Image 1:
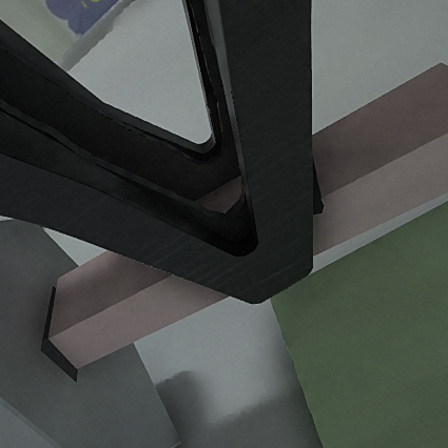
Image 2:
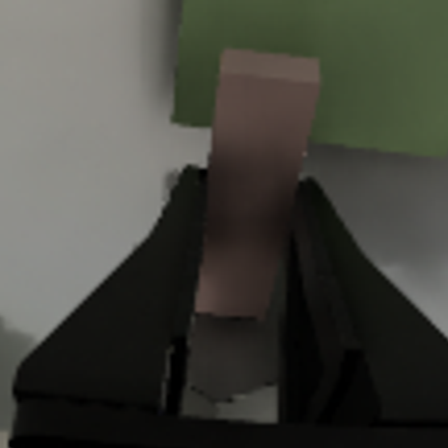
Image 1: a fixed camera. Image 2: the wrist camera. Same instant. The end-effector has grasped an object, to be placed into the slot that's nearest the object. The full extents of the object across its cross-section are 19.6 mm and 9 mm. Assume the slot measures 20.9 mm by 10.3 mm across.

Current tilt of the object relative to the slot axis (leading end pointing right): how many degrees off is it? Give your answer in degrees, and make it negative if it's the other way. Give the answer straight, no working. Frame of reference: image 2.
1
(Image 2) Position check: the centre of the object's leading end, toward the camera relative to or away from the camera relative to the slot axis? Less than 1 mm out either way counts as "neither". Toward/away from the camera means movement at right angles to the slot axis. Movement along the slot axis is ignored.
Toward
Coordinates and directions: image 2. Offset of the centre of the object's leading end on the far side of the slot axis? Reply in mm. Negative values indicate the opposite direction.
-1.7
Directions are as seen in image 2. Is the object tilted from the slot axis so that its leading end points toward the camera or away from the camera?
Toward
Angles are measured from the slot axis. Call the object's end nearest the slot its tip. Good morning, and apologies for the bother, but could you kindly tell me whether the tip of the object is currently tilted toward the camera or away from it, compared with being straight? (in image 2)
Toward
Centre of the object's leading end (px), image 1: (66, 321)
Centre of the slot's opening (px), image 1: (64, 331)
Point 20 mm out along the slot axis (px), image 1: (143, 281)
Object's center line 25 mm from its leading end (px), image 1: (176, 263)
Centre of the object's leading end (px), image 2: (228, 302)
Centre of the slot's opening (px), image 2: (226, 301)
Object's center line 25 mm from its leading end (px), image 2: (239, 239)
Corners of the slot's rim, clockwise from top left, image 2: (190, 282), (265, 290), (264, 321), (186, 313)
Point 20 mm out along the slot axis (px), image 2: (235, 258)
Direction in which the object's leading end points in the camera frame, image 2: [-0.11, 0.75, 0.65]
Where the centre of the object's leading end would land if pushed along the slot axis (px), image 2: (227, 307)
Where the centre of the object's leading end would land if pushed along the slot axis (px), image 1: (58, 326)
